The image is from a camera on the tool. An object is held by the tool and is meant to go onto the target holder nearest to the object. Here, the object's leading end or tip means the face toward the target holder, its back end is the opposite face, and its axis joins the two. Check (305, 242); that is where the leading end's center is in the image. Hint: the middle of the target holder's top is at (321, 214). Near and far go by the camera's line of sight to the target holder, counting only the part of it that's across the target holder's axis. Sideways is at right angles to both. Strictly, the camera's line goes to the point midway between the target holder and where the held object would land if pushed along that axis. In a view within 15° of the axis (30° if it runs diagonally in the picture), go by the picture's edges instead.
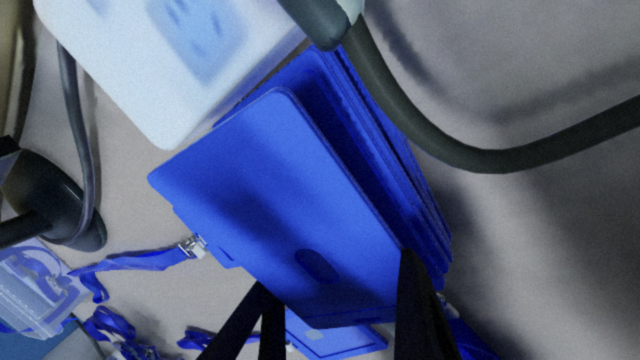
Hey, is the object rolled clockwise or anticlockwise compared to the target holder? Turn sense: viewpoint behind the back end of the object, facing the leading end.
clockwise
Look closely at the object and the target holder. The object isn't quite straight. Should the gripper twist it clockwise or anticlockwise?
anticlockwise
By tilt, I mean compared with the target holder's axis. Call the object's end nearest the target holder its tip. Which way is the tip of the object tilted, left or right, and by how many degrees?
Left, 11 degrees
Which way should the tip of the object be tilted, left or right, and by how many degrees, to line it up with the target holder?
Right, 11 degrees
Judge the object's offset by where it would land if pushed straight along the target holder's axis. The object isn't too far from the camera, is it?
No, it isn't.
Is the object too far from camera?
No
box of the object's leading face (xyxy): [149, 79, 447, 322]
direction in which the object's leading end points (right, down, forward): [0.22, -0.61, 0.76]
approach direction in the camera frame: [0.40, -0.54, 0.74]
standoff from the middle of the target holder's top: 21 mm
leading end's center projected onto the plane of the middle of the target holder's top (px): (326, 209)
